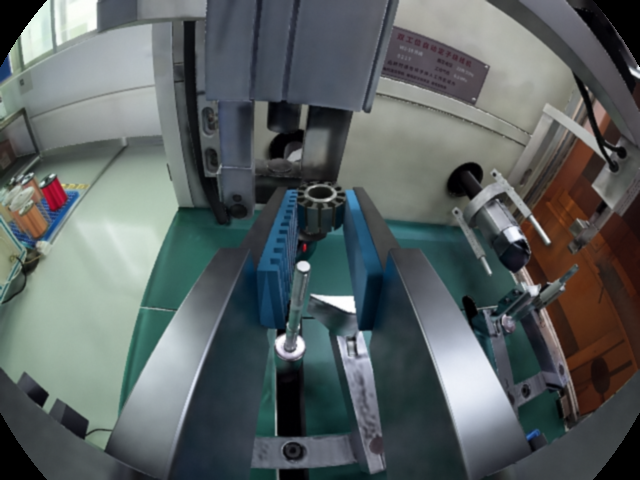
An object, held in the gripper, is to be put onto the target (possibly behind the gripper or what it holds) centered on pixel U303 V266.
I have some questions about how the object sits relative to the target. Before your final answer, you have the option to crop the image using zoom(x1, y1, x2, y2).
zoom(250, 160, 400, 310)
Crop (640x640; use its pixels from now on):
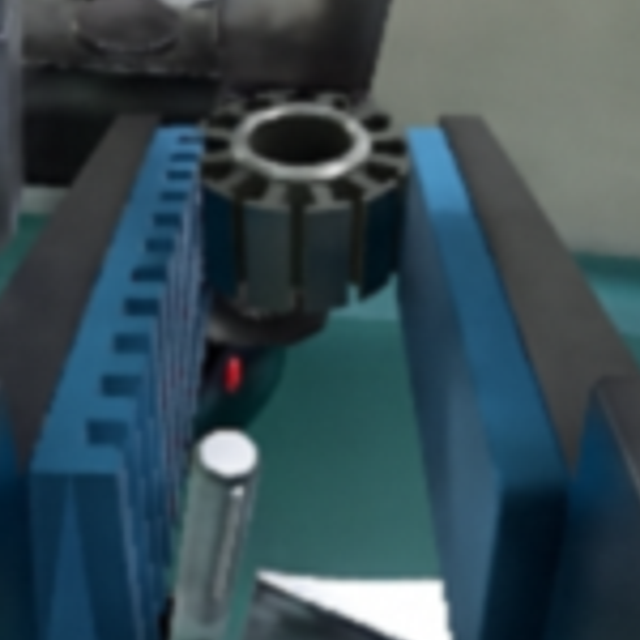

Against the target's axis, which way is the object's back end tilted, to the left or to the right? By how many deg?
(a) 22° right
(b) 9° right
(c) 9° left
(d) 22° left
c

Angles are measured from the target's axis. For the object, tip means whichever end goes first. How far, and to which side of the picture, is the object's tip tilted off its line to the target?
9° to the right

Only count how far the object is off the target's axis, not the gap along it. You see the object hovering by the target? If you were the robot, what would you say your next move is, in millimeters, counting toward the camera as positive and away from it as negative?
-1.9 mm

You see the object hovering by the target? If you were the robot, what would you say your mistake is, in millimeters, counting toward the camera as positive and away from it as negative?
+1.9 mm

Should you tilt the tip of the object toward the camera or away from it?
away

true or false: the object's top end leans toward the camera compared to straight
false

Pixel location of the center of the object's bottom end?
(299, 252)

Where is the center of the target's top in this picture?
(228, 452)

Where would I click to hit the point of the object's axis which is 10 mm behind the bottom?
(300, 151)

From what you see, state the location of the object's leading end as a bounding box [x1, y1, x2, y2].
[195, 192, 404, 322]

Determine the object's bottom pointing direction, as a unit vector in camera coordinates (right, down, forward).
[0.00, 0.73, 0.68]

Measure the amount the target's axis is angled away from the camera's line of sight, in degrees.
36°

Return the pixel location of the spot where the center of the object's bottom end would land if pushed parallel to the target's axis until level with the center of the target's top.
(253, 471)

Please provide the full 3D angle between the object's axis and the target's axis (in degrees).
10°
